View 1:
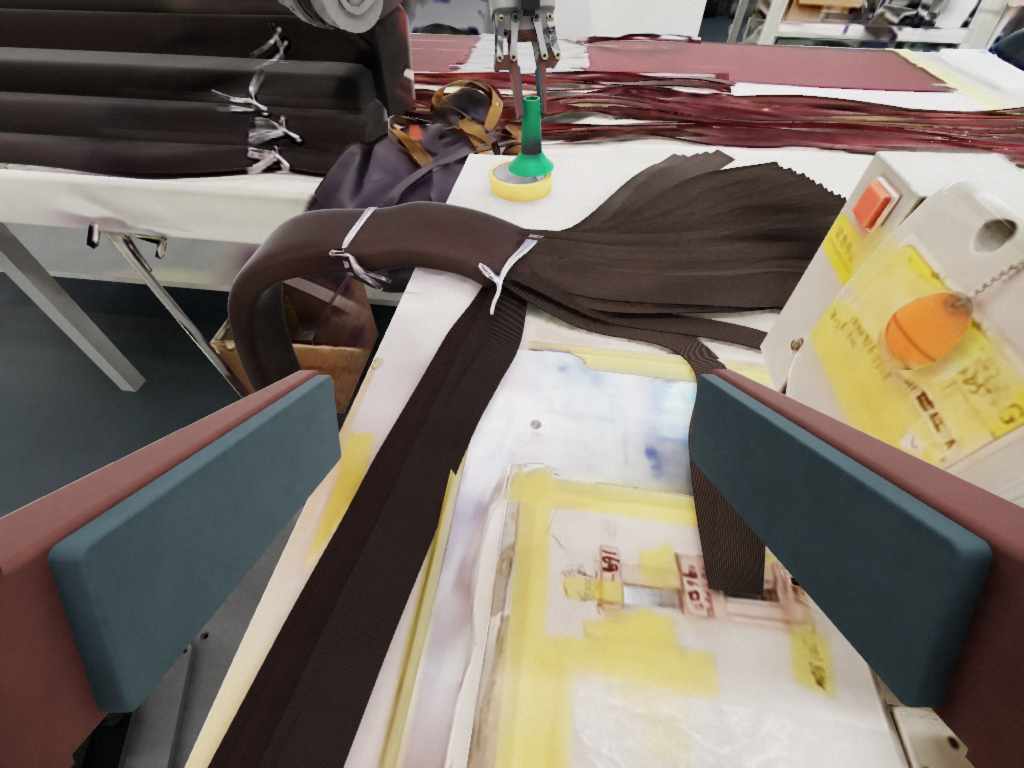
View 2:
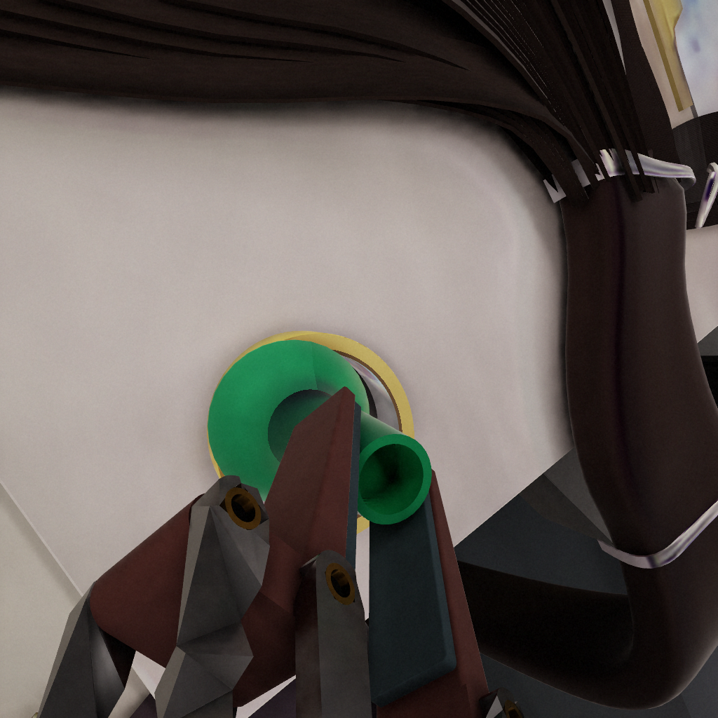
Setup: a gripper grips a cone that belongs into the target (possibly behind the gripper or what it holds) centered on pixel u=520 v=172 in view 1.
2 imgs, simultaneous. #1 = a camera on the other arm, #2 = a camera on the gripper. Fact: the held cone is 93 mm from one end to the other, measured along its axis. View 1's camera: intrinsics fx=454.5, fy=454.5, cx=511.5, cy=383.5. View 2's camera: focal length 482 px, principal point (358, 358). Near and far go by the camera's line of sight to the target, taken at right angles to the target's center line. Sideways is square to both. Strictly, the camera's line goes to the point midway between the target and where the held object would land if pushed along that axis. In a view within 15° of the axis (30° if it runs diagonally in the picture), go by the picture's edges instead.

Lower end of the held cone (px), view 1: (531, 167)
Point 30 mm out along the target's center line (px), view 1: (520, 152)
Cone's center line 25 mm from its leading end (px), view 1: (531, 150)
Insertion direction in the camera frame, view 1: [0.00, 0.66, 0.75]
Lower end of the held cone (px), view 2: (292, 420)
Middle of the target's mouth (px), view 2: (324, 438)
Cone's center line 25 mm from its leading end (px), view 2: (309, 432)
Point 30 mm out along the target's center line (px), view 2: (349, 450)
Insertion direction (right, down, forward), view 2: [-0.40, 0.00, 0.92]
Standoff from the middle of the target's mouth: 4.4 mm
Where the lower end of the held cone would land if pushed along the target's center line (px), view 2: (289, 419)
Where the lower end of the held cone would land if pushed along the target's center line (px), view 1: (530, 170)
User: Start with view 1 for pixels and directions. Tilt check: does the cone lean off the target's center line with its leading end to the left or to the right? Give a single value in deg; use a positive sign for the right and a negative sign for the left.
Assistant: 2.1
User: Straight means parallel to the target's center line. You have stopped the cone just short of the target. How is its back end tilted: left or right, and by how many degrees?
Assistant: Left, 2.1°
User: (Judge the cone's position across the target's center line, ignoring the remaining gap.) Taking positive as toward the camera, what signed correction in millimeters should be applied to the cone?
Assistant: +7.7 mm
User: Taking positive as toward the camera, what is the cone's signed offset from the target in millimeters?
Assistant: -7.7 mm
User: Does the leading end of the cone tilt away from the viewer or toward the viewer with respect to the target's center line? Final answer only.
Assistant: Toward
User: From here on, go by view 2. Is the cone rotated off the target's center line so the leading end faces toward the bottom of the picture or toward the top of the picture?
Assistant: Up
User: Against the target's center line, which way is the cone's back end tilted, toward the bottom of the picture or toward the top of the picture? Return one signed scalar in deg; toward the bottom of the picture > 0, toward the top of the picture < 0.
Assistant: 2.8
